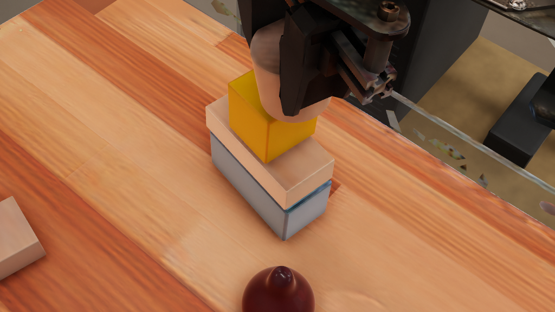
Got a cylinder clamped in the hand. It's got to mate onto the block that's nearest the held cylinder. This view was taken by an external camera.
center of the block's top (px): (274, 86)
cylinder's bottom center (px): (295, 93)
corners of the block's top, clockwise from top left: (226, 82), (280, 52), (323, 91), (268, 124)
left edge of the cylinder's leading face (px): (260, 93)
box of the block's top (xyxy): [226, 52, 323, 124]
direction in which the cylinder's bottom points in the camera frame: [0.10, 0.51, 0.85]
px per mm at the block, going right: 2.4
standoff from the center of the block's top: 5 mm
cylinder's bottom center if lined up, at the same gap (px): (275, 78)
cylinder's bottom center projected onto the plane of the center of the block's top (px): (295, 102)
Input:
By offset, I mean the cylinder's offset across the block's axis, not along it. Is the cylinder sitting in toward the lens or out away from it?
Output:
in
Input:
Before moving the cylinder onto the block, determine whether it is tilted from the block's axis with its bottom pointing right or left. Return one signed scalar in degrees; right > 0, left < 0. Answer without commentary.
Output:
8
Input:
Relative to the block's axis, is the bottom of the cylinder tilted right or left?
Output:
right
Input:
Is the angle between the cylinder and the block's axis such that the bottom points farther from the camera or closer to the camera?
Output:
farther
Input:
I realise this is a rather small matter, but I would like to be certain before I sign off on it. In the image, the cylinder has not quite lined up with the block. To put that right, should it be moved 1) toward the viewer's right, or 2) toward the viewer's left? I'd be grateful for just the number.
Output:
2
